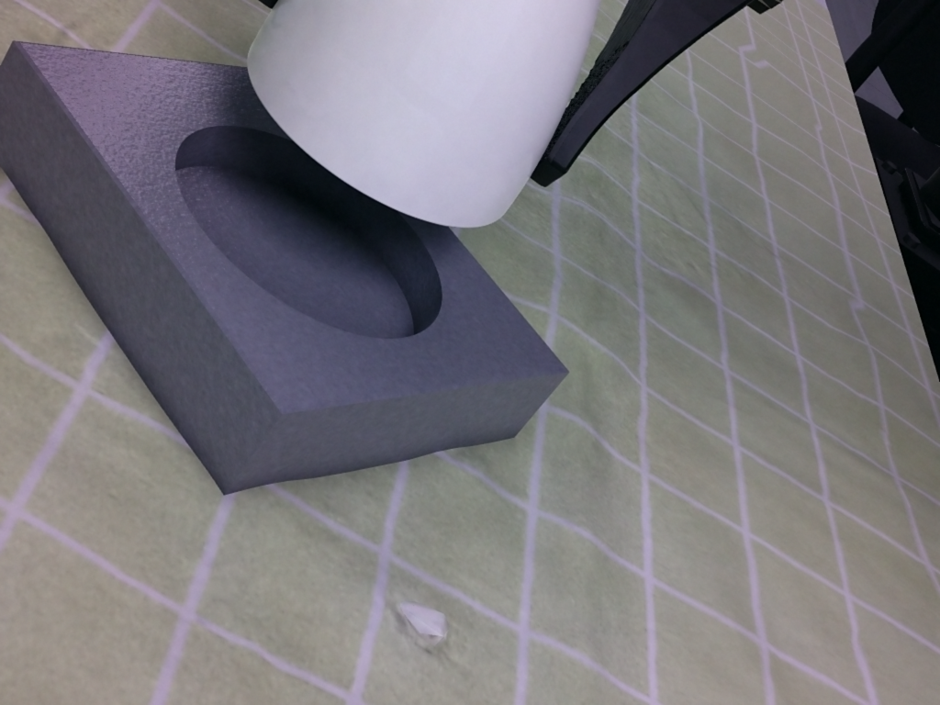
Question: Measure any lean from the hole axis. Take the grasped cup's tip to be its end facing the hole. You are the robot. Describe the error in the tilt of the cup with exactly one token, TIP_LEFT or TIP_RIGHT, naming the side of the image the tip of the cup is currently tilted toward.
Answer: TIP_RIGHT
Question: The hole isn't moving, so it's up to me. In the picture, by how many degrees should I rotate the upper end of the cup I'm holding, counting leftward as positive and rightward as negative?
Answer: -2°
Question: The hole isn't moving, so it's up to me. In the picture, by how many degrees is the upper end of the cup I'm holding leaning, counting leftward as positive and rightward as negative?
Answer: 2°
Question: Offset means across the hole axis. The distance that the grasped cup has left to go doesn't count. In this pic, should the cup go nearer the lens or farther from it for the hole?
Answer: Nearer
